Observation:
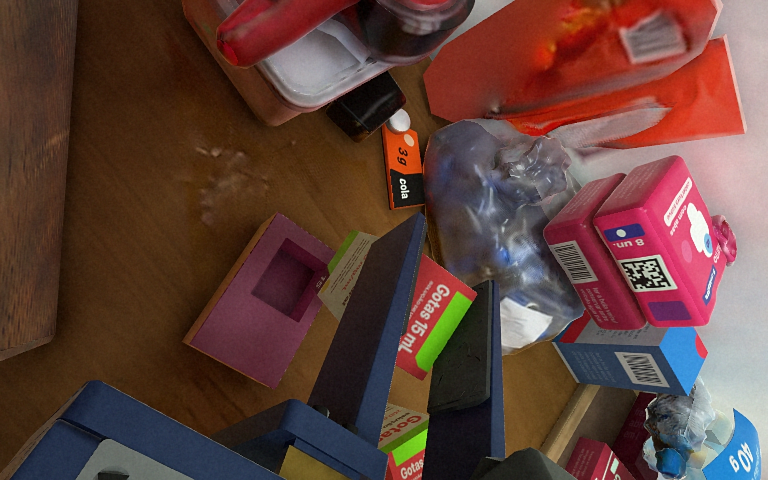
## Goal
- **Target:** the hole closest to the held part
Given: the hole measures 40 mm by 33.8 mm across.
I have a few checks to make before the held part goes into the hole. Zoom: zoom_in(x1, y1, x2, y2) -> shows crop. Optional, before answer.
zoom_in(150, 50, 480, 380)
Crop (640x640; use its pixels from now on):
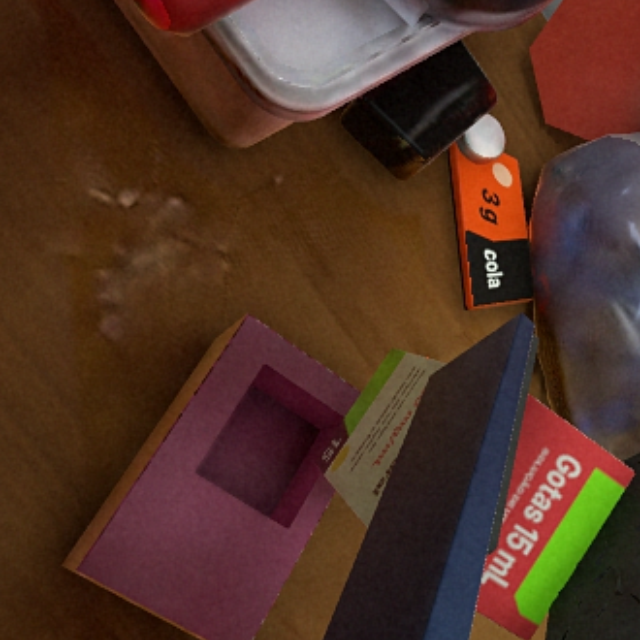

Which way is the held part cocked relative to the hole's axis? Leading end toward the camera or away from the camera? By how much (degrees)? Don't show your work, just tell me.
14.0° away

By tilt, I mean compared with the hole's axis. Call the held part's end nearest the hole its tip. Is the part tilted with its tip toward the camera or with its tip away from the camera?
It's tilted 14.0° with its tip away from the camera.

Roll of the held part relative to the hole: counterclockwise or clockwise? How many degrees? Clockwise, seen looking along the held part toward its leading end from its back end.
0.7° counterclockwise

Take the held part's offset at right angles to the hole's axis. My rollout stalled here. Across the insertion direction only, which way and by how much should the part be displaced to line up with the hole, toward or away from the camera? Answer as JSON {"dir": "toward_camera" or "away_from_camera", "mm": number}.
{"dir": "toward_camera", "mm": 23}

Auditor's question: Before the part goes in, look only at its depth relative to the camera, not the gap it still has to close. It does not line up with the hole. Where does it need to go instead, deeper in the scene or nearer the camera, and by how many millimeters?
Nearer the camera, 23 mm

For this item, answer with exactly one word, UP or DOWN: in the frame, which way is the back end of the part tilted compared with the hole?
DOWN

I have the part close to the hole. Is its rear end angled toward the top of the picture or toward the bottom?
Bottom
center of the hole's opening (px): (276, 445)
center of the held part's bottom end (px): (399, 435)
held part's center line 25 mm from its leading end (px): (424, 452)
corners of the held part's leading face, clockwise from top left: (392, 346), (481, 409), (406, 522), (312, 463)
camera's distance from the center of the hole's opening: 26.9 cm
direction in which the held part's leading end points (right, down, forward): [-0.32, -0.10, 0.94]
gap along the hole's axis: 38 mm
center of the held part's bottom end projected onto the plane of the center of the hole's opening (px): (349, 447)
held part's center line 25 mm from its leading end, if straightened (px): (441, 425)
